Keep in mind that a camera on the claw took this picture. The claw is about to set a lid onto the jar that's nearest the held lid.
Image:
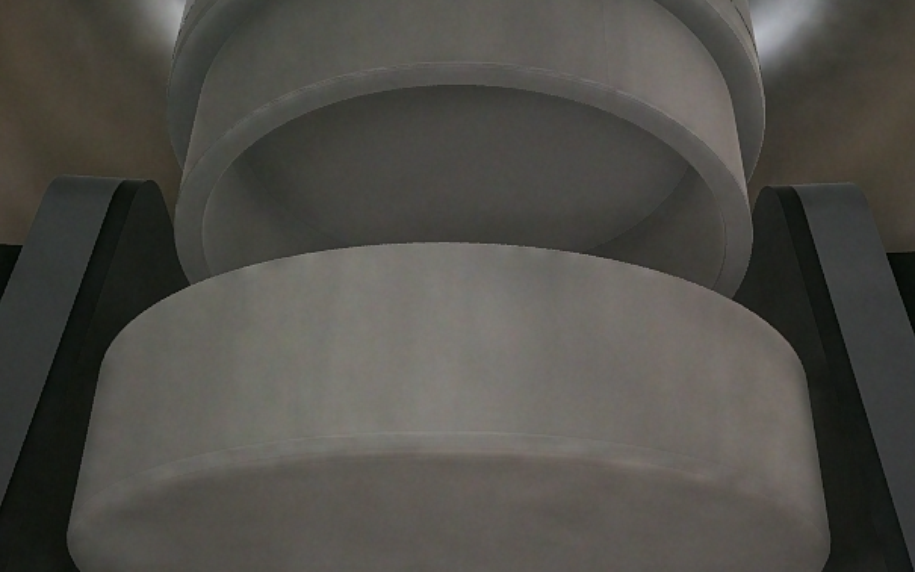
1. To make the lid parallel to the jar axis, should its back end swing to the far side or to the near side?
Near side

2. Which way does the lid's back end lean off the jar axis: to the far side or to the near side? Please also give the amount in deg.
Far side, 5.7°

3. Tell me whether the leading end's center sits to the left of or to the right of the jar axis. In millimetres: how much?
0 mm

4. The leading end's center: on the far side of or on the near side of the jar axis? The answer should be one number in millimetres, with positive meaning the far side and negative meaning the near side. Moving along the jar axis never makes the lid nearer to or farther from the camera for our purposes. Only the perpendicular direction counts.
+6

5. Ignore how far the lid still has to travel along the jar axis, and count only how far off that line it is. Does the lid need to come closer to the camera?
Yes.
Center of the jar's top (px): x=465, y=266
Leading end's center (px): x=457, y=414
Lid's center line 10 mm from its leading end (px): x=454, y=548
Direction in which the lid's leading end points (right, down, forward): [-0.01, -0.85, 0.53]
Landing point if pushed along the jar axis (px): x=460, y=310
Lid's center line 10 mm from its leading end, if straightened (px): x=454, y=544
